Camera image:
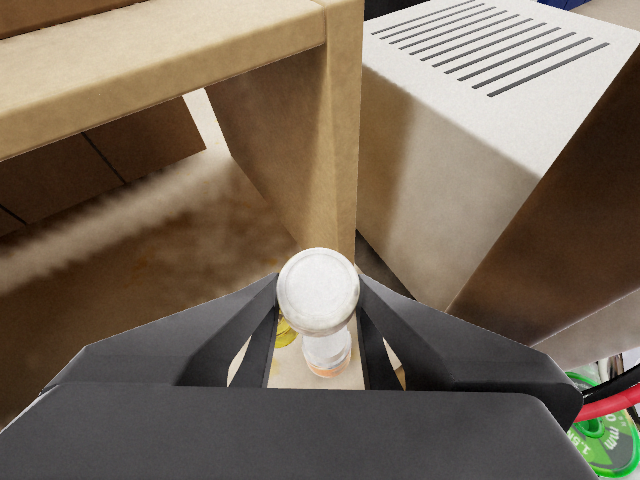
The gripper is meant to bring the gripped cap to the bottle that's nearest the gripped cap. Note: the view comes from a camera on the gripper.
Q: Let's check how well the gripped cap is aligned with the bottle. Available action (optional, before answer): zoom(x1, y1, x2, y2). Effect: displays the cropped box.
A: zoom(230, 230, 390, 390)
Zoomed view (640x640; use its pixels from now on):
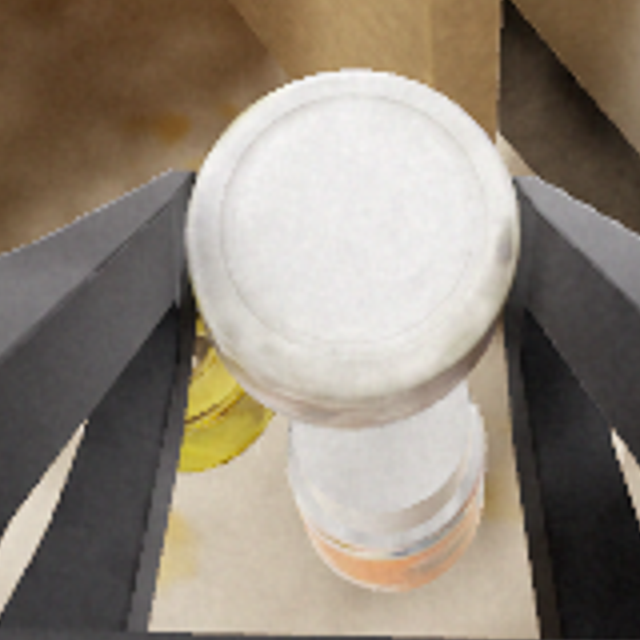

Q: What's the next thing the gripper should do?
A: Swing the gripped cap's top 4° to the left and 7° further from the camera, pivoting on its leading end. Then push it straight on.
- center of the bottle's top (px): (380, 414)
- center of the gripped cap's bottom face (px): (351, 266)
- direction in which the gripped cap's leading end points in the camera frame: [-0.01, 0.49, 0.87]
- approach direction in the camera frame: [0.08, 0.58, 0.81]
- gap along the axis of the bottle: 4.41 cm
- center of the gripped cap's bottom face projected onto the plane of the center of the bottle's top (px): (378, 406)
